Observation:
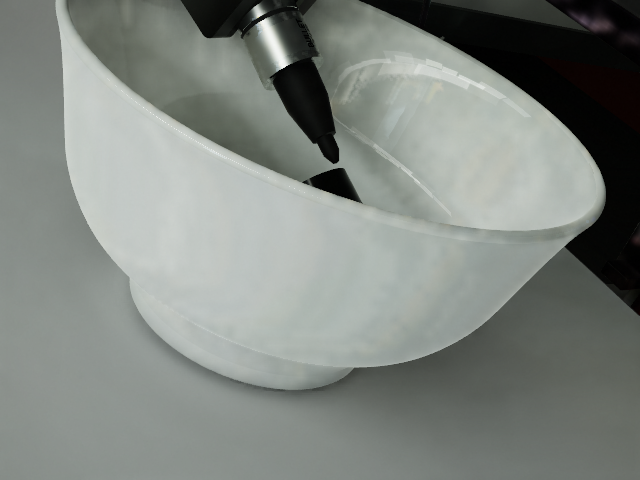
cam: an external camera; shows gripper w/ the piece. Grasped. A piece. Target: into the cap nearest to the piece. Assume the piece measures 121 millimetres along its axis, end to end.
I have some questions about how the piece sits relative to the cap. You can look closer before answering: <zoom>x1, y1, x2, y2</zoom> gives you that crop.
<zoom>240, 40, 440, 240</zoom>
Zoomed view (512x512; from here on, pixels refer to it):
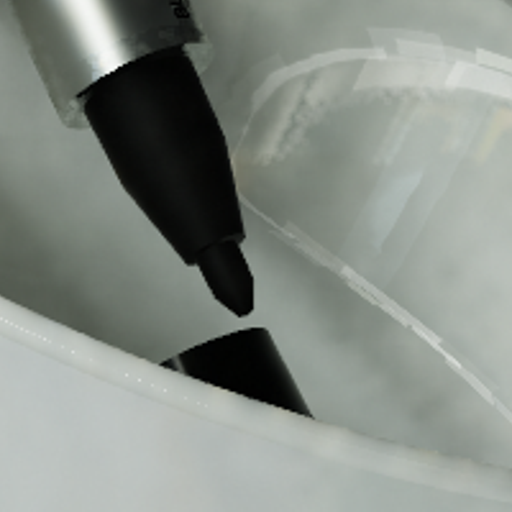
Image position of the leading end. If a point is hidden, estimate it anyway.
[247, 315]
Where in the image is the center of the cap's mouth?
[191, 367]
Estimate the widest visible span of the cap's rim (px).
147 px
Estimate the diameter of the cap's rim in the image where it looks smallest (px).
29 px
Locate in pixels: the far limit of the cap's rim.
[198, 379]
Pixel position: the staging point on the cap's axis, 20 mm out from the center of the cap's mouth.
[101, 174]
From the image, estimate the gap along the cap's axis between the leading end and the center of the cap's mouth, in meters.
0.0017 m
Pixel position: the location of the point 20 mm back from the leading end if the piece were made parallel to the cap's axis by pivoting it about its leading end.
[155, 122]
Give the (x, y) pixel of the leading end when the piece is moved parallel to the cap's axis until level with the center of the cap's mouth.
[255, 332]
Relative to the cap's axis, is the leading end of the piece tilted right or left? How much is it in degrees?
right, 0.3°
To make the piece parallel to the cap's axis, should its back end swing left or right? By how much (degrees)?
right, 0.3°
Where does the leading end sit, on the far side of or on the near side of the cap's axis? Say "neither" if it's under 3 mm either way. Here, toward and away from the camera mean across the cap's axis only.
neither
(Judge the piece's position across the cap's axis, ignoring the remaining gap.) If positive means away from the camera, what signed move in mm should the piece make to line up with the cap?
+1.9 mm
